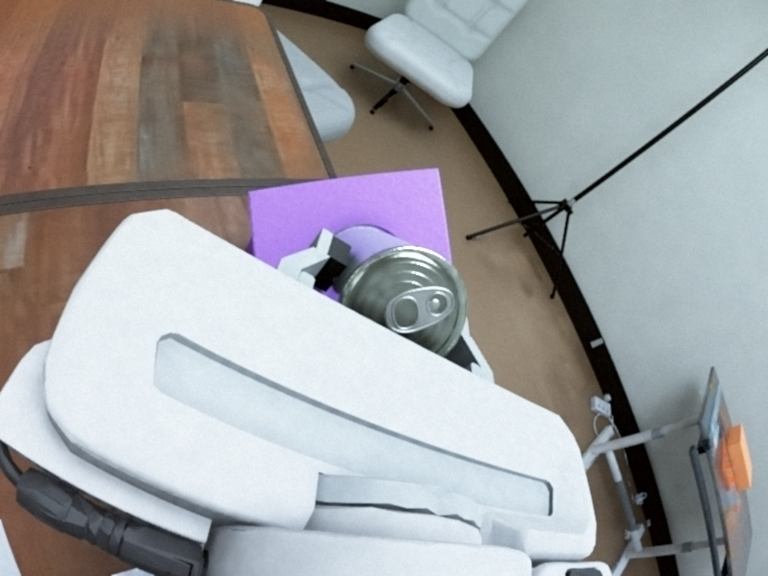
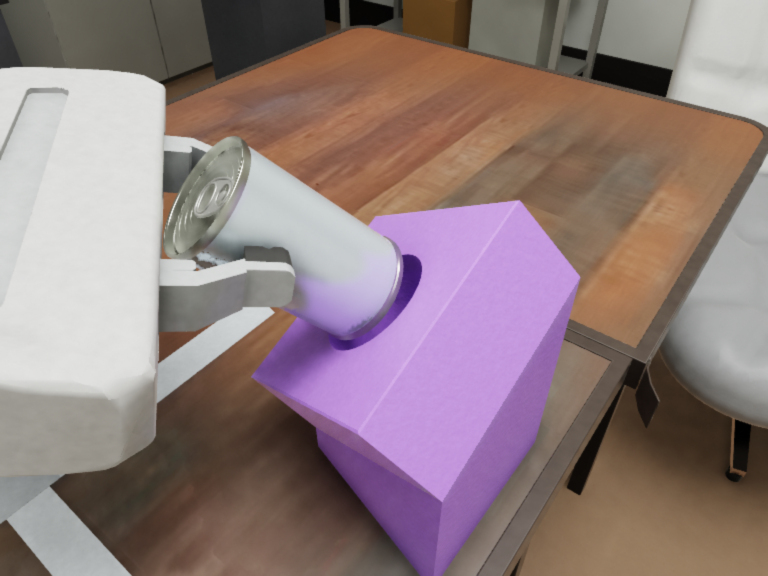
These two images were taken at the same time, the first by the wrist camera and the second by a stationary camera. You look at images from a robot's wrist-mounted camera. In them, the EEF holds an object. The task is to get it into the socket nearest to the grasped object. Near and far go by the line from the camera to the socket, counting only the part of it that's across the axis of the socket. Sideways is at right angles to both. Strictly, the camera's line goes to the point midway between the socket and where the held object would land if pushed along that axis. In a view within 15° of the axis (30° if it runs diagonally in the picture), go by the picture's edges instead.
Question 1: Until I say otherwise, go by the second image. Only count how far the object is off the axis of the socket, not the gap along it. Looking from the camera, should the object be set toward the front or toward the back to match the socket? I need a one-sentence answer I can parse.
It should be set toward the front.
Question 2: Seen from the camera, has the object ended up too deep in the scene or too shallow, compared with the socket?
Too deep
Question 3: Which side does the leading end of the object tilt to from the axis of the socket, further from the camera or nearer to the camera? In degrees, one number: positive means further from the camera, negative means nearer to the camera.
+13.4
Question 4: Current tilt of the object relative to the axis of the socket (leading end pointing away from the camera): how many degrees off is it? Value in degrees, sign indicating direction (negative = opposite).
+13.4
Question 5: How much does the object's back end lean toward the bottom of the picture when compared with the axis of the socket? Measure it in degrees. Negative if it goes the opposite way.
+11.3
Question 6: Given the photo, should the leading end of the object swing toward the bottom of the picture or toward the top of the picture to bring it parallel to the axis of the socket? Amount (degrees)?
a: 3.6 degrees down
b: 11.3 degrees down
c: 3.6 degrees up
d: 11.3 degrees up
b
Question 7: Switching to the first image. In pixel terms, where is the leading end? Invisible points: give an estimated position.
x=360, y=269
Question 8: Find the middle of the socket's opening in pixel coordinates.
x=364, y=271
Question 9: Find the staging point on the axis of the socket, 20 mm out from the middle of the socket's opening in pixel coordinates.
x=364, y=270
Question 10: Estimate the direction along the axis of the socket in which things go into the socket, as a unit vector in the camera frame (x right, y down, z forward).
[-0.07, -0.02, 1.00]
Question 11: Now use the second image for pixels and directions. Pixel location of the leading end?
x=362, y=287
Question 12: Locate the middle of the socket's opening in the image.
x=373, y=300
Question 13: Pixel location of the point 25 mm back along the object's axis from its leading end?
x=323, y=265
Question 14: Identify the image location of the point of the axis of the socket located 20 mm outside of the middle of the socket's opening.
x=345, y=273
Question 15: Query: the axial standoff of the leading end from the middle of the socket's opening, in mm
7.9
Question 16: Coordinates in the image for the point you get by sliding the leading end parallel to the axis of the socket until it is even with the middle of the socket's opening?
x=372, y=298
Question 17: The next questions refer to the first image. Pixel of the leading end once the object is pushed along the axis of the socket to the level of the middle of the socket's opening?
x=360, y=269
